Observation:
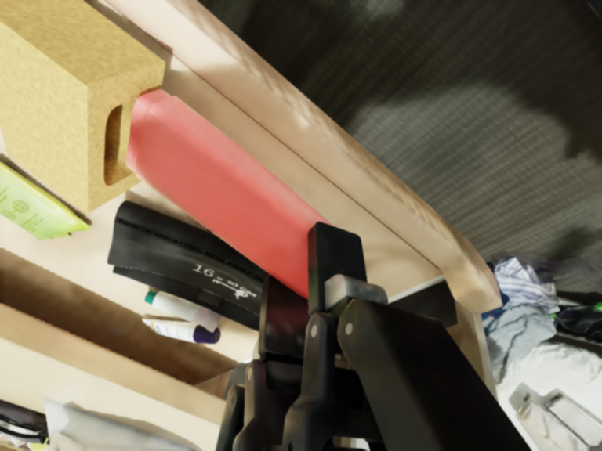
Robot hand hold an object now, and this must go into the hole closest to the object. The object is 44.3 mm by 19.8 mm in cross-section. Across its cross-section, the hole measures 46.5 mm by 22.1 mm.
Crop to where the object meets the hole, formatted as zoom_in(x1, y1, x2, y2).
zoom_in(20, 0, 330, 310)
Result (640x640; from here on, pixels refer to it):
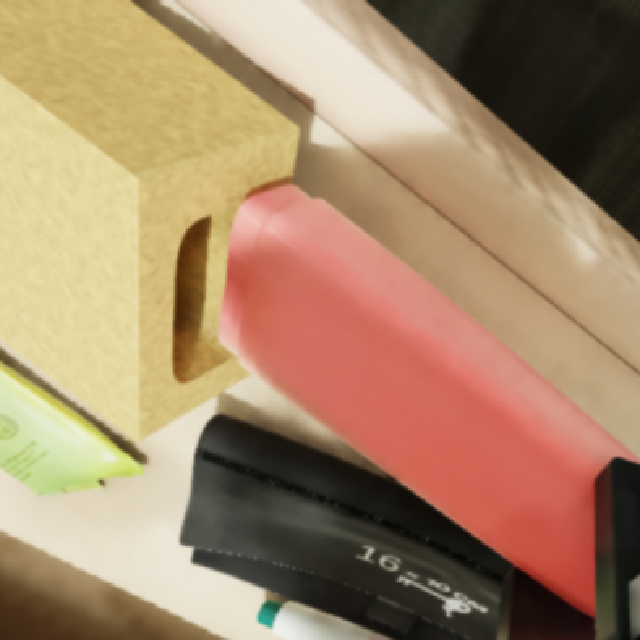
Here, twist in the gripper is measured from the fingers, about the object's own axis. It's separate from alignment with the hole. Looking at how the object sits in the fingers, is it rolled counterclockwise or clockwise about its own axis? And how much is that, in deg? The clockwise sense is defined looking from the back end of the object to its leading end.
1° counterclockwise
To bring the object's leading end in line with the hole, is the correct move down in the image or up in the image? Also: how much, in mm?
10.3 mm down
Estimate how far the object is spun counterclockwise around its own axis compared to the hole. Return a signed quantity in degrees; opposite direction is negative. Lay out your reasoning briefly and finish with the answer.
Across its leading end, its midline runs from (223, 283) to (285, 256)
Matched to the hole, that would run from (223, 284) to (285, 255)
So it's rolled about 1° clockwise
Answer: -1
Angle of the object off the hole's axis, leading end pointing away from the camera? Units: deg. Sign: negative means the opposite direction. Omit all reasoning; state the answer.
0
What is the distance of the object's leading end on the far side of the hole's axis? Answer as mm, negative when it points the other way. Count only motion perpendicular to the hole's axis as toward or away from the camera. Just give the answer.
+0.8
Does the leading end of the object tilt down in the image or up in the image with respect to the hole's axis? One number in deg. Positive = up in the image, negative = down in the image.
+1
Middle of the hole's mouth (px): (216, 298)
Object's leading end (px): (255, 269)
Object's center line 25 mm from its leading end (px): (346, 338)
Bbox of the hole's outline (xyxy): [172, 203, 261, 382]
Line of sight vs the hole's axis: 60°
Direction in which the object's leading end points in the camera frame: [-0.79, -0.61, 0.01]
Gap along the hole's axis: 2.1 mm
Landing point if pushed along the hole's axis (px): (248, 263)
